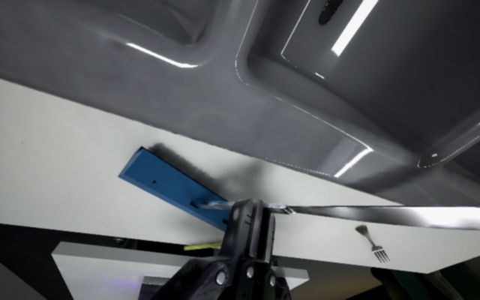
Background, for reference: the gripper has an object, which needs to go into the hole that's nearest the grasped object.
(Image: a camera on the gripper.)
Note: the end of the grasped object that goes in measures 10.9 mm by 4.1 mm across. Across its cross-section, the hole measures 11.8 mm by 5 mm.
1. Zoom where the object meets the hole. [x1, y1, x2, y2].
[170, 160, 270, 260]
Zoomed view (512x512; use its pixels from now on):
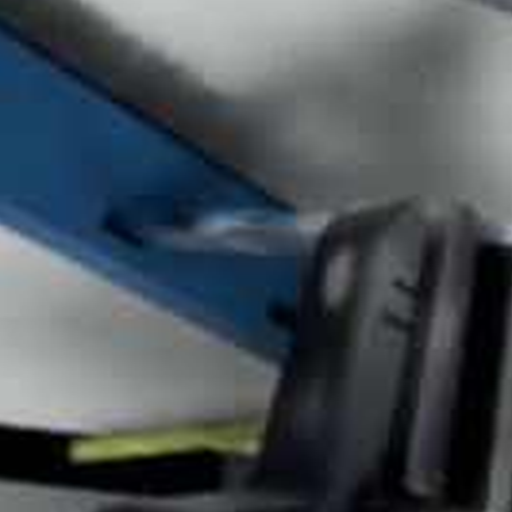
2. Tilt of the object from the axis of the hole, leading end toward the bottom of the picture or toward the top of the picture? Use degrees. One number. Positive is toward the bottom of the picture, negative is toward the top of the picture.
1
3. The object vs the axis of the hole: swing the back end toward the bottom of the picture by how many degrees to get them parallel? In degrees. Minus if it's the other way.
1
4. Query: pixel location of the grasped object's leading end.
[137, 227]
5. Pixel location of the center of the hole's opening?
[126, 228]
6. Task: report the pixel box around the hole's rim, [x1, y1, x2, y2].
[99, 205, 151, 250]
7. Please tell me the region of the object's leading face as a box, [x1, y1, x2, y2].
[115, 208, 159, 246]
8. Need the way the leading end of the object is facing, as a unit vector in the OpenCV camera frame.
[-0.70, 0.20, 0.68]
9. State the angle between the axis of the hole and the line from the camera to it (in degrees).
30°
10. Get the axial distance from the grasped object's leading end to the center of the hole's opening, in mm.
1.7 mm
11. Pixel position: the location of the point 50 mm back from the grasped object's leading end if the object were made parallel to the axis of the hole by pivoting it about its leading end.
[282, 237]
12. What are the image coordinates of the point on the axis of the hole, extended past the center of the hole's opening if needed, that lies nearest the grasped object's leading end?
[130, 228]
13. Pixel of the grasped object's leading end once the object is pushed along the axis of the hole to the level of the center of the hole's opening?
[133, 227]
